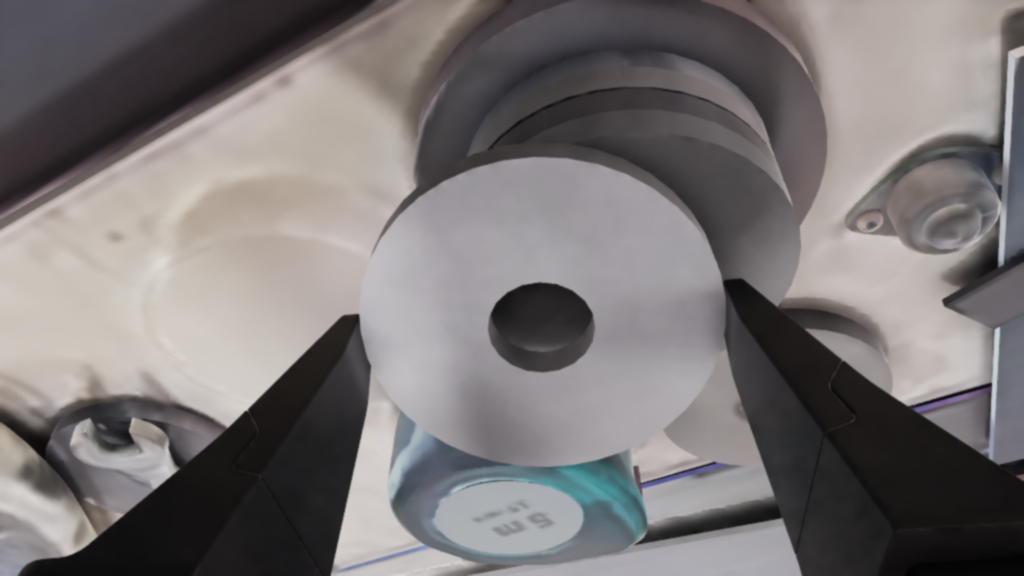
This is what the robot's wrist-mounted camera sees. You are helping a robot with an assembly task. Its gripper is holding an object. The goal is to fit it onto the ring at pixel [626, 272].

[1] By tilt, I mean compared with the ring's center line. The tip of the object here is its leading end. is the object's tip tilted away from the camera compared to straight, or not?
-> yes
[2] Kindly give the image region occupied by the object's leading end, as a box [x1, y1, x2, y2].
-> [366, 143, 719, 443]
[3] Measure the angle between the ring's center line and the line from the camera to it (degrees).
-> 45
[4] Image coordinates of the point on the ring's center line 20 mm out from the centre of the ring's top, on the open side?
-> [635, 342]
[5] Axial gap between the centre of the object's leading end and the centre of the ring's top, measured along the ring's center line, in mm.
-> 10 mm
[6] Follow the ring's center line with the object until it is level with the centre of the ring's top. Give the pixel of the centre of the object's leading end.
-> [540, 274]
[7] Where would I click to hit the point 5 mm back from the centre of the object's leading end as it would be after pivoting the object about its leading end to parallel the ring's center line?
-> [541, 327]
